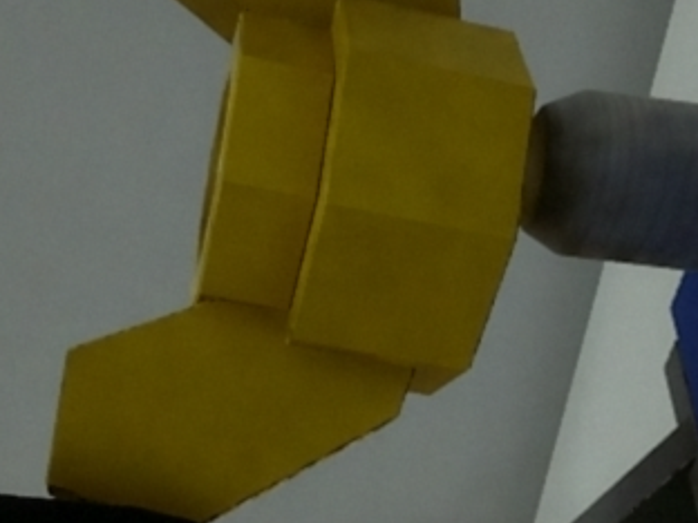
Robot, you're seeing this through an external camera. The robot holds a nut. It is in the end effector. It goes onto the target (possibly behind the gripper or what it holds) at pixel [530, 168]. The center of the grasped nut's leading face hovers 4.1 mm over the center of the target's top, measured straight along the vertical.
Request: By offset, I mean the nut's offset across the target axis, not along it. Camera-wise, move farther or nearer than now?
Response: Nearer
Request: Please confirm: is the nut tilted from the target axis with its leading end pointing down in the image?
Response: Yes
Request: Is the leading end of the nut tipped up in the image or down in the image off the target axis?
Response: Down
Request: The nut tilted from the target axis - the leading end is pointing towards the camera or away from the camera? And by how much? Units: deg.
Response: Away, 4°
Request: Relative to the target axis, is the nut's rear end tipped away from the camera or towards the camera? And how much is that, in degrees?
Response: Towards, 4°
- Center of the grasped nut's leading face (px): (475, 221)
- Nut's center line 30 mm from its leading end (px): (183, 164)
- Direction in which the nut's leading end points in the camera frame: [0.98, 0.16, 0.14]
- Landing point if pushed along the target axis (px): (515, 226)
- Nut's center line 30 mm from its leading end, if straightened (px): (180, 185)
